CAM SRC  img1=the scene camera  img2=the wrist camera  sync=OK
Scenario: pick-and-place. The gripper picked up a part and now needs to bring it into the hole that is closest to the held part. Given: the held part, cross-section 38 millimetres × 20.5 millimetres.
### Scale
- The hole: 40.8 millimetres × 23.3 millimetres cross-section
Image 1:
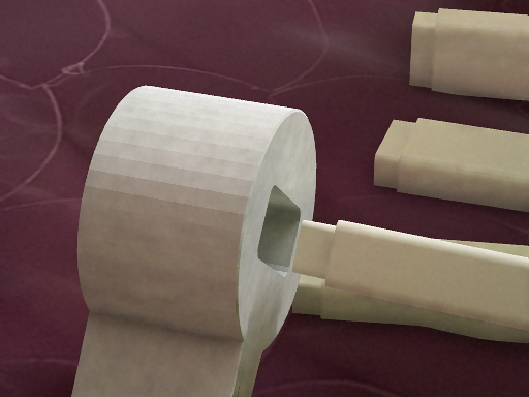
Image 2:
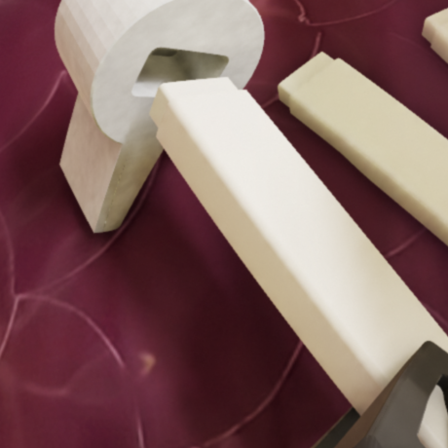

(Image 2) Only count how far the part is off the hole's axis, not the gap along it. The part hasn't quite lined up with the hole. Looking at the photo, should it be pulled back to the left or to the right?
It should be pulled back to the right.
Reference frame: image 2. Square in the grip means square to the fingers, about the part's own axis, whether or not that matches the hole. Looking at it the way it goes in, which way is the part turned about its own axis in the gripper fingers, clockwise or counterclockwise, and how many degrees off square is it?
9° counterclockwise
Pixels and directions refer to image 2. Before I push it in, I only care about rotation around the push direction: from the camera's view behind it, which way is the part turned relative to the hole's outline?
Counterclockwise
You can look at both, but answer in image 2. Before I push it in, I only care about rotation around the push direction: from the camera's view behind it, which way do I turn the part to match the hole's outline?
Clockwise
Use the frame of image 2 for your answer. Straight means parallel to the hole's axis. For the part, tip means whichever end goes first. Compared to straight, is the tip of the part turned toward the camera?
Yes
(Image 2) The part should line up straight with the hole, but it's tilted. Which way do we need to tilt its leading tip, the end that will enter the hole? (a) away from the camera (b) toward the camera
a
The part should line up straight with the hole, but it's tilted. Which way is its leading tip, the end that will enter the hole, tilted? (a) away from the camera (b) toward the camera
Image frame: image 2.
b
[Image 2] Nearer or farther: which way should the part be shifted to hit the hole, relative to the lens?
Nearer
